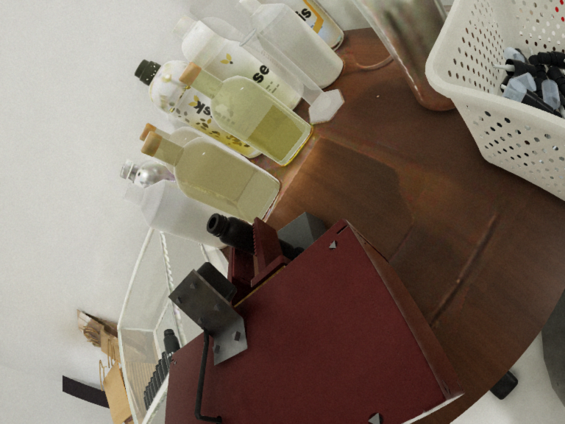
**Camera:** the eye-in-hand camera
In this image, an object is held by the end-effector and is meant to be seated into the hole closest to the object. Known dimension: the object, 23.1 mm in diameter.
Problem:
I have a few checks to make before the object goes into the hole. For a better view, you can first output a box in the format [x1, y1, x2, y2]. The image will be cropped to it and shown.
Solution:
[220, 190, 340, 310]
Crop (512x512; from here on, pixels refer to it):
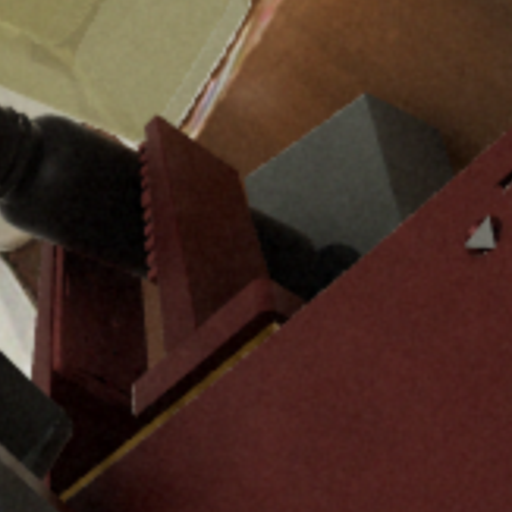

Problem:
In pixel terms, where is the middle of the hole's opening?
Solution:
(330, 293)

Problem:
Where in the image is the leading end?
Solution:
(282, 276)

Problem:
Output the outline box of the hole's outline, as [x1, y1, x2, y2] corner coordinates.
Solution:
[292, 243, 370, 343]

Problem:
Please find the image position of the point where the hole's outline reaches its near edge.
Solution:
(367, 303)

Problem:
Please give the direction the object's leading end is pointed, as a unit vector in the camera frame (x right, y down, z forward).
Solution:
[0.64, 0.38, 0.66]

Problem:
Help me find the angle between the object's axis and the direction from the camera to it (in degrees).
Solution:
43

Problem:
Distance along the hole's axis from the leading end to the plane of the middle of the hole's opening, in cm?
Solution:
0.92 cm

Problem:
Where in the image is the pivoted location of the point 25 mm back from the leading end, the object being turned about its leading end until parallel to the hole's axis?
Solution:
(202, 252)

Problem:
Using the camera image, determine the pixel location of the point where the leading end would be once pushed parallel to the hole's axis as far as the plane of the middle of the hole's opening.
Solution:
(308, 284)

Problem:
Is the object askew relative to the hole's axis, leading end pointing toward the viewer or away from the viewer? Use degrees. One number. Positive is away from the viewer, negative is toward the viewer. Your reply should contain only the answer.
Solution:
3

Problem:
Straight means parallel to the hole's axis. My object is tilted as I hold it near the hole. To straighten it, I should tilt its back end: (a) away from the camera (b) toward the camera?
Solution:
a

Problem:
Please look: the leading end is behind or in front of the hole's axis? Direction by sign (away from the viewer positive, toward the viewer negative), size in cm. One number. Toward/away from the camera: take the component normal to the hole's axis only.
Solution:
0.73

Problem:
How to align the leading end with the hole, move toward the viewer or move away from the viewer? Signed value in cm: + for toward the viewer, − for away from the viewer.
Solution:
0.73

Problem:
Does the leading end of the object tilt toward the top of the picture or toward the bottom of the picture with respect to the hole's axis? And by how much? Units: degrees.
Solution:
4 degrees down

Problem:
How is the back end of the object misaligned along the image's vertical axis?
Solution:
Tilted up
